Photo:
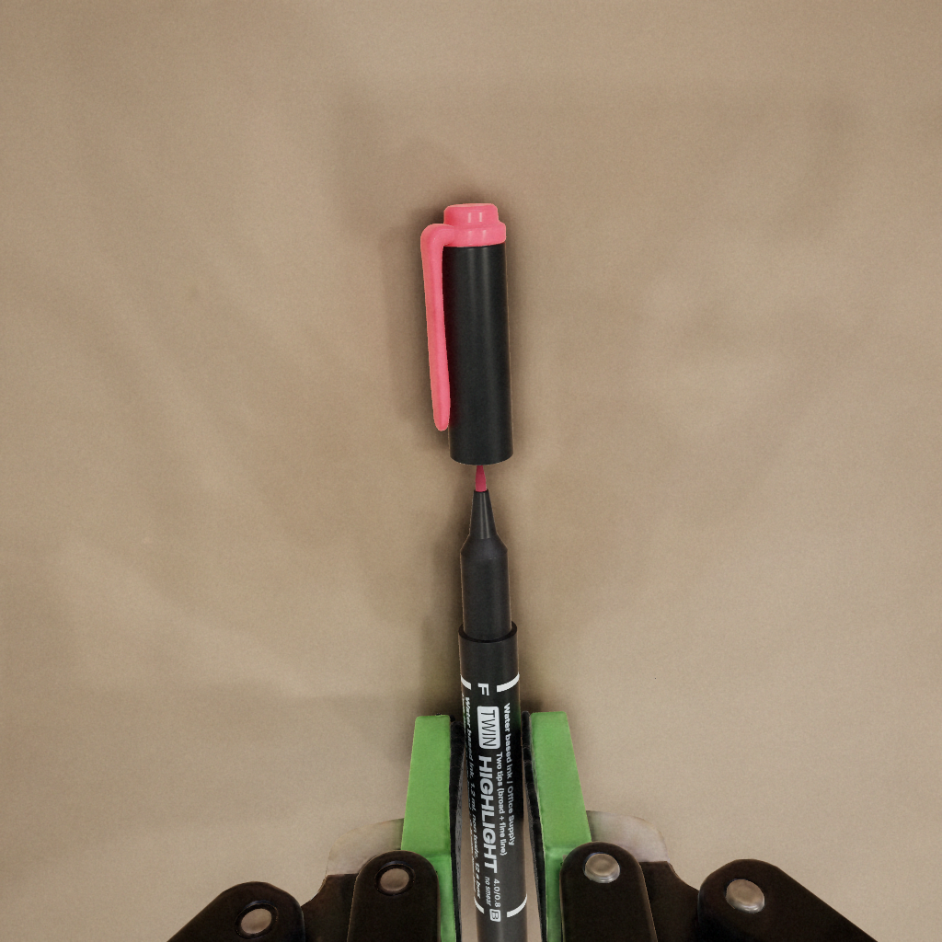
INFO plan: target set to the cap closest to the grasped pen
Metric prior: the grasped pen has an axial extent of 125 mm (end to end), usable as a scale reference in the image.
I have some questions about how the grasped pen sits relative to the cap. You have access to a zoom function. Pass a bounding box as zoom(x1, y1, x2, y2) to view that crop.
zoom(360, 410, 580, 630)
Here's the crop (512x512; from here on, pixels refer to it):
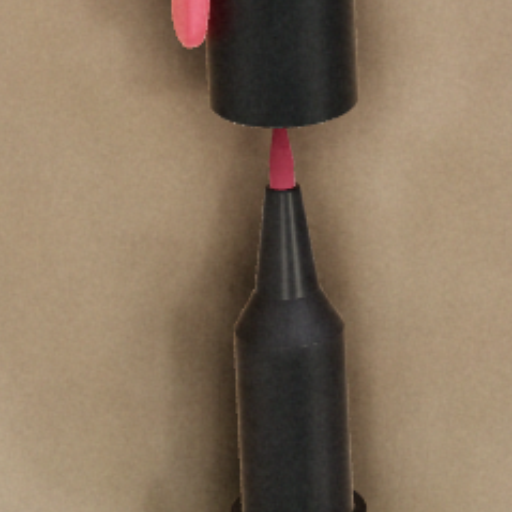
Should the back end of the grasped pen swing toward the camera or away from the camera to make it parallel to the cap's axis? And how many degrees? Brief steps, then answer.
Leading end at (279, 119)
30 mm back along its center line: (297, 490)
If it were straight, that would be at (295, 470)
The difference has a component of 20.9 px toward the camera
At about 6.87 px/mm, that's 20.9 / 6.87 = 3.0 mm
Its back end leans asin(3.0 / 30) = 6° that way, so its leading end points away from the camera
=> Away, 6°
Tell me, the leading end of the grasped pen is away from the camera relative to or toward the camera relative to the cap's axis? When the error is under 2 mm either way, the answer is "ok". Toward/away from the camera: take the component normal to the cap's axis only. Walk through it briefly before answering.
Leading end at (279, 119), cap at (284, 101)
Gap along the axis ≈ 2.4 mm
Pushed straight in, it lands at (277, 89)
Its miss has a component of 12.5 px away from the camera
Scale that way ≈ 4.84 px/mm
Offset = 12.5 / 4.84 = 2.6 mm
=> Away
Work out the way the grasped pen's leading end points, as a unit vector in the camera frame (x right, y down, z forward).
[-0.05, -0.96, -0.28]
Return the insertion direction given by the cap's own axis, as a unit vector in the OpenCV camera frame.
[-0.05, -0.93, -0.37]
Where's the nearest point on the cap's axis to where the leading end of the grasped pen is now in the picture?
(285, 132)
